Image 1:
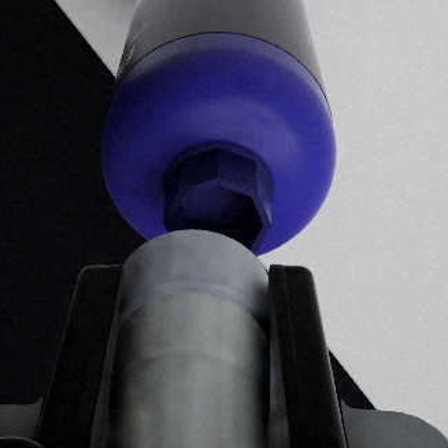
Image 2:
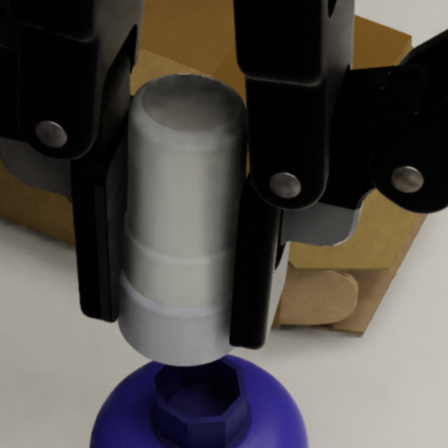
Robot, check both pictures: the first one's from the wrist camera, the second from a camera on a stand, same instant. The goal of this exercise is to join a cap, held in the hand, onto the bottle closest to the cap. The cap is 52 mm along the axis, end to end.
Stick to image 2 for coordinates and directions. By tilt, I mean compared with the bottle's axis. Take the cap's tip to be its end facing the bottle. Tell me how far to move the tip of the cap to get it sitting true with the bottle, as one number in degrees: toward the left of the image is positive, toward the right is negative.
-2°
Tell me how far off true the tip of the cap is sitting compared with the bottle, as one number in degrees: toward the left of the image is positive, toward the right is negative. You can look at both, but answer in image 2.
2°
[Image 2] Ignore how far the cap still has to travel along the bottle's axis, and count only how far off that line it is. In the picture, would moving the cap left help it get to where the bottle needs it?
No
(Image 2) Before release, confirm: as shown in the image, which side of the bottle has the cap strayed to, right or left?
Left
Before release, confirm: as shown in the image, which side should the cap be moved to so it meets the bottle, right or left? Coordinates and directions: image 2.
Right
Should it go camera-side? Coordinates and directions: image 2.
Yes.
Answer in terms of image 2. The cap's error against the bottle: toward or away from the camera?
Away
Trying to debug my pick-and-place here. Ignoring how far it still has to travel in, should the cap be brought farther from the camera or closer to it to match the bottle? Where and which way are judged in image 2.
Closer
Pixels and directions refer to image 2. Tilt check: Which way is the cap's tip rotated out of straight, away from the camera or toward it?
The tip is rotated 4° toward the camera.
